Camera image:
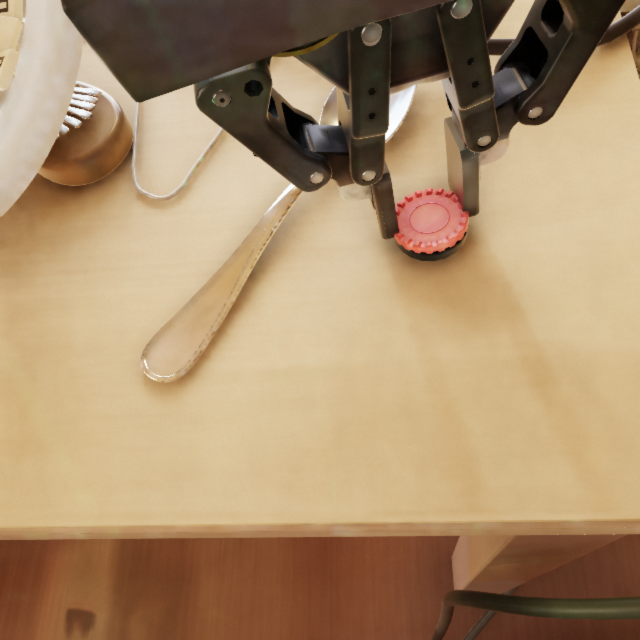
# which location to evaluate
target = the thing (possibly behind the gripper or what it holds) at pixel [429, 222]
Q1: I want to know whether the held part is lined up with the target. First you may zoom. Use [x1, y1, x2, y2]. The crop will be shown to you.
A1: [330, 150, 480, 300]
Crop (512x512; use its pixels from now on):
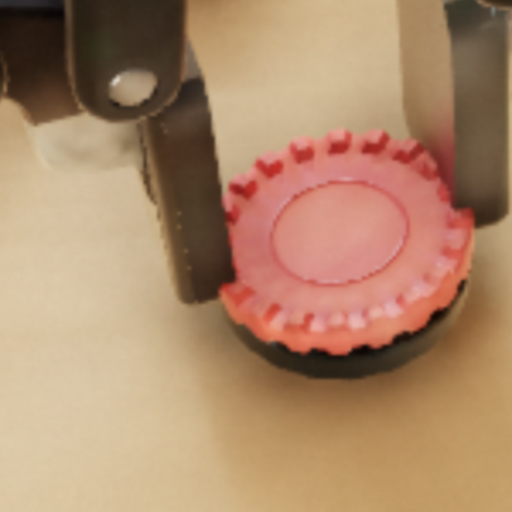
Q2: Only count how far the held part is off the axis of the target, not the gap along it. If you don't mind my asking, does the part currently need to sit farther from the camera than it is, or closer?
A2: farther
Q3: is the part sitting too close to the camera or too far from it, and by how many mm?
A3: too close to the camera, 2.9 mm
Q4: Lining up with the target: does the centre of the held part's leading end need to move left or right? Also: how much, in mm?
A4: 0.1 mm left
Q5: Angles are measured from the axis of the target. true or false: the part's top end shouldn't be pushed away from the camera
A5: true
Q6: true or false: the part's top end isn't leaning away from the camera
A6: false
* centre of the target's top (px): [340, 248]
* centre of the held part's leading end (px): [341, 253]
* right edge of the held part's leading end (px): [474, 243]
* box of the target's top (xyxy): [211, 145, 472, 357]
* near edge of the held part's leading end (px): [337, 356]
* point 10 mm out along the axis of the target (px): [341, 201]
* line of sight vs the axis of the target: 34°
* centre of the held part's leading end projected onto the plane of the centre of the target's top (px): [341, 268]
